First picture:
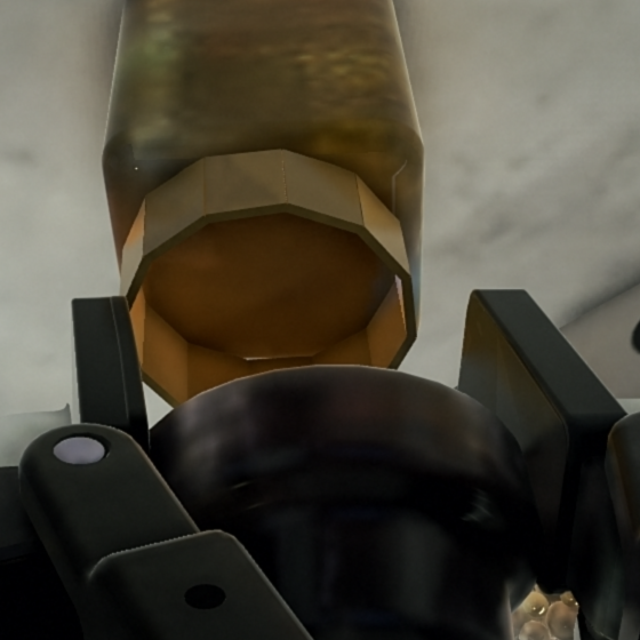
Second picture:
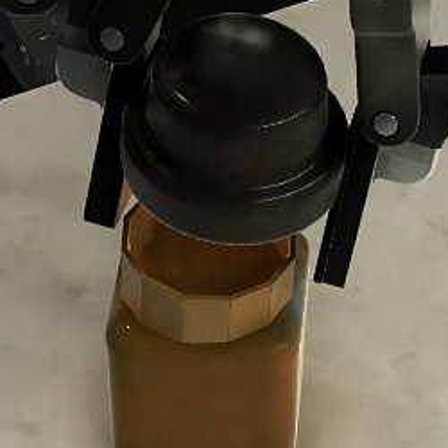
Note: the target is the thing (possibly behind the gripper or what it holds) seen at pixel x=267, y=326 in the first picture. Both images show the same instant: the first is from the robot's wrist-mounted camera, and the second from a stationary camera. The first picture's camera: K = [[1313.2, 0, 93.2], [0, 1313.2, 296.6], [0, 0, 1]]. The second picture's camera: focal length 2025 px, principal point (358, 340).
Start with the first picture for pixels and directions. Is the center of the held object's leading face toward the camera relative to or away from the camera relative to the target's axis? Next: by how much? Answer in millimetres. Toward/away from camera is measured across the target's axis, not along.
3.5 mm away
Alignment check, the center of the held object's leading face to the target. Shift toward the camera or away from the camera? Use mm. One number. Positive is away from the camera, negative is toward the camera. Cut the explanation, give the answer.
-3.5
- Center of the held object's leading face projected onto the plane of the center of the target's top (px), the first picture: (304, 343)
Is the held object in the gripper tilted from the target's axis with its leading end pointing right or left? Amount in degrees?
0.9° left
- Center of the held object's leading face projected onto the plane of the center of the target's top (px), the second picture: (229, 249)
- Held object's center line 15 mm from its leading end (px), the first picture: (329, 586)
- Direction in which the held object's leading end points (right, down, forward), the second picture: [-0.09, 0.57, 0.82]
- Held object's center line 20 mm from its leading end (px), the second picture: (237, 105)
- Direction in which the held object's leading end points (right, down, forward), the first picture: [0.03, -0.71, 0.70]
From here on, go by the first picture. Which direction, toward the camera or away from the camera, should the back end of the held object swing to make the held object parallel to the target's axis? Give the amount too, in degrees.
7.4° toward
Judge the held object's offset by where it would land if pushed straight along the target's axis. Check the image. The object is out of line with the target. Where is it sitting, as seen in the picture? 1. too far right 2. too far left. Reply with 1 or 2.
1
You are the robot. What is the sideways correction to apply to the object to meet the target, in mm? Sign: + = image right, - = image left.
-4.7 mm
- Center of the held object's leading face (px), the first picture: (317, 476)
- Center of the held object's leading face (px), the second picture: (233, 168)
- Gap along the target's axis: 24.1 mm
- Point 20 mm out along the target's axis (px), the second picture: (212, 169)
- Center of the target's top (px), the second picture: (209, 236)
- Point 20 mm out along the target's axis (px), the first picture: (273, 433)
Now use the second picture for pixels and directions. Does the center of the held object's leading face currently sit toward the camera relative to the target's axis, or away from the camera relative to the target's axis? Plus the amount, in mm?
3.8 mm toward
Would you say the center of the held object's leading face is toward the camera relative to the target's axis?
Yes
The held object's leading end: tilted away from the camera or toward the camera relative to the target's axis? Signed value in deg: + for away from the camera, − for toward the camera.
7.4
